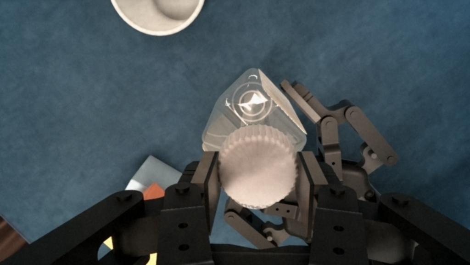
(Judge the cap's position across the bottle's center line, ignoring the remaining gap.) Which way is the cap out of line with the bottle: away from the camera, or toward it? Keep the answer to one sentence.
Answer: It is out of line toward the camera.

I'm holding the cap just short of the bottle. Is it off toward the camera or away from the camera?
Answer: It's off toward the camera.

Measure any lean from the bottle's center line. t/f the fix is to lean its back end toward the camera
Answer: true

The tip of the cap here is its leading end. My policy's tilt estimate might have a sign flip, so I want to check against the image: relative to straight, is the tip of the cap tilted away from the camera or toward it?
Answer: The tip is tilted toward the camera.

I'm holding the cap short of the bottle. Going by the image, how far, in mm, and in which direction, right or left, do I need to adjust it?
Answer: 1.1 mm, left

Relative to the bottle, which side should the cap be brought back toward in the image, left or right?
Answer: Left

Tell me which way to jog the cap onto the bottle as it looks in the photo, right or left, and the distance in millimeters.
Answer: Left, 1.1 millimeters
